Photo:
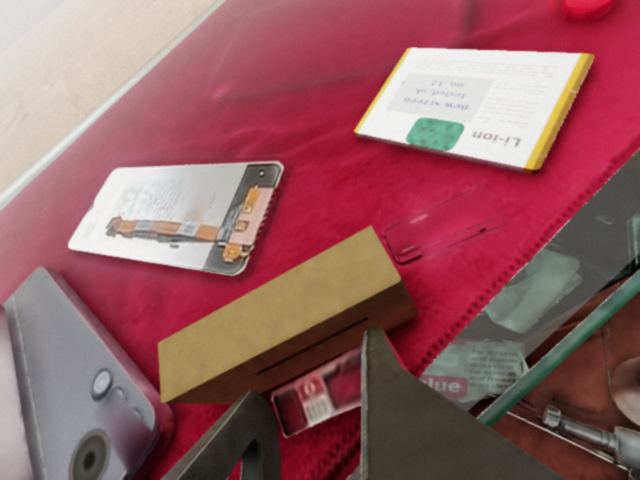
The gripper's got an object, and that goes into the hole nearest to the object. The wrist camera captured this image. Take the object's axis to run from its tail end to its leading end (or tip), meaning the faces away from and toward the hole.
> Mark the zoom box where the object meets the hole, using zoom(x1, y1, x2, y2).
zoom(220, 260, 420, 460)
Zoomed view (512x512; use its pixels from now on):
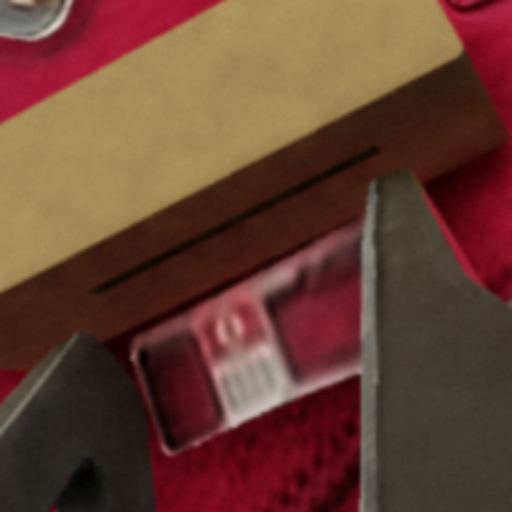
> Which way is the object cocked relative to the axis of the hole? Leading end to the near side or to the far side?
Near side
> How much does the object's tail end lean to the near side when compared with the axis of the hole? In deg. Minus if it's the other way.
-10
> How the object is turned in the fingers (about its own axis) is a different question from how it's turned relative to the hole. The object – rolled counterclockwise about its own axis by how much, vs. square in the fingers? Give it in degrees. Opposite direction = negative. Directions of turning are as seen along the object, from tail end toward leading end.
10
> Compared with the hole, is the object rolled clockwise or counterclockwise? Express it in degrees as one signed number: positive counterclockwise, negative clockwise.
11
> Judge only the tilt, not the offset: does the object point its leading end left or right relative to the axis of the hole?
Left
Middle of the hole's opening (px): (230, 223)
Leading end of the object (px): (250, 271)
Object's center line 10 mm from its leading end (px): (282, 351)
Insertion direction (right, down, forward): [-0.33, -0.76, 0.55]
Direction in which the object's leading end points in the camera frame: [-0.40, -0.83, 0.39]
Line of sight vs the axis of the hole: 73 degrees
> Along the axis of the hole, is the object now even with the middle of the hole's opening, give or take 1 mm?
No
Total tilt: 11 degrees
